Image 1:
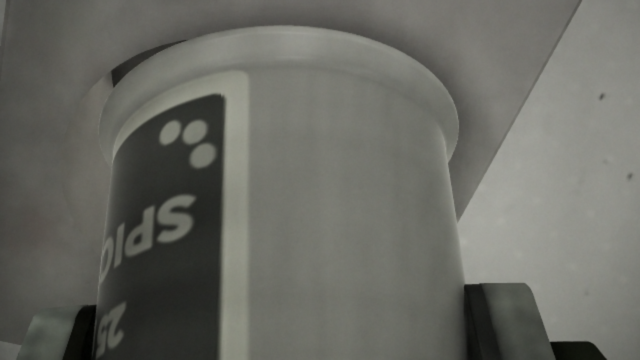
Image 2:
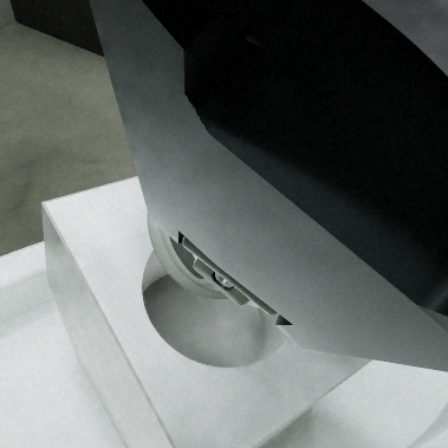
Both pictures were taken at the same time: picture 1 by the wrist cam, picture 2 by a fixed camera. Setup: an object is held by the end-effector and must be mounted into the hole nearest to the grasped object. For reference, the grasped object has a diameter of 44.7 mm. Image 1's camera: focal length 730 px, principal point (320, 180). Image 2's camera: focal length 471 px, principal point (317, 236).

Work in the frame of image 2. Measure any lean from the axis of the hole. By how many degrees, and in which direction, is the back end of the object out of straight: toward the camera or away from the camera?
6°, toward the camera

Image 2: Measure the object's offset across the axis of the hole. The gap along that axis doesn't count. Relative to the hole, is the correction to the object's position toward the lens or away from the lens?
Toward the lens

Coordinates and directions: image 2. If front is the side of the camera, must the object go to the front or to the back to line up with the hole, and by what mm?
To the front, 12.1 mm.

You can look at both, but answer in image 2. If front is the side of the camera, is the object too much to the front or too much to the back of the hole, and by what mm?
Too much to the back, 12.1 mm.

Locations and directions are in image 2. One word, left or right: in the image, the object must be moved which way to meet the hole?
right

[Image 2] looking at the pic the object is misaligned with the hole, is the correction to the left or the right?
to the right

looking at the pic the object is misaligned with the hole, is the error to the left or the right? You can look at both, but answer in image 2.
to the left

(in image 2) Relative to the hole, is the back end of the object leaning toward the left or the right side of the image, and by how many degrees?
Toward the right side, 25 degrees
